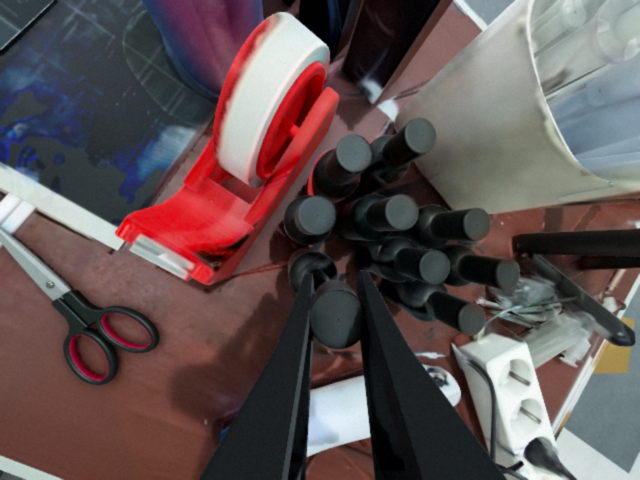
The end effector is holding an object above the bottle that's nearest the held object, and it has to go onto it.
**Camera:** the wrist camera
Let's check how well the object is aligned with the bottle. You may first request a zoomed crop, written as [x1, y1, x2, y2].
[280, 260, 380, 360]
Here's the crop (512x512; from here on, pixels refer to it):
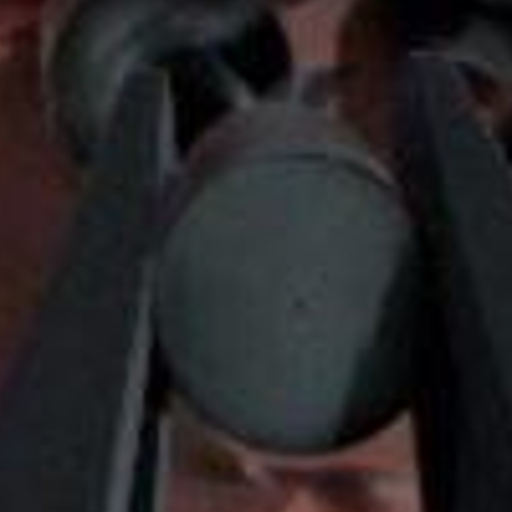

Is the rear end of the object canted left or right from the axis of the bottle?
Left

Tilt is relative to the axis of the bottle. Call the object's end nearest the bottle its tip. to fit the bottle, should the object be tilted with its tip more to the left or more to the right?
left

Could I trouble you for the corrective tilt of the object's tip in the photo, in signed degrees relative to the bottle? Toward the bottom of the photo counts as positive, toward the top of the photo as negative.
-5.3°

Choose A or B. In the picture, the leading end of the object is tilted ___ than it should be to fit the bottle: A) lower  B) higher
A

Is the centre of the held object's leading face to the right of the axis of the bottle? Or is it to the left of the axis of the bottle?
Right

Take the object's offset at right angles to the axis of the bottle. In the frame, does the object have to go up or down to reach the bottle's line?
It has to go up in the frame.

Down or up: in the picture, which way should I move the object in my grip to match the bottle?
up
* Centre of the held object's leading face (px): (279, 207)
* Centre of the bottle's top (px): (217, 146)
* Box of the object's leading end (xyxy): [173, 99, 386, 316]
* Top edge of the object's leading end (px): (279, 99)
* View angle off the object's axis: 13.7°
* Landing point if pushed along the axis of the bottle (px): (253, 172)
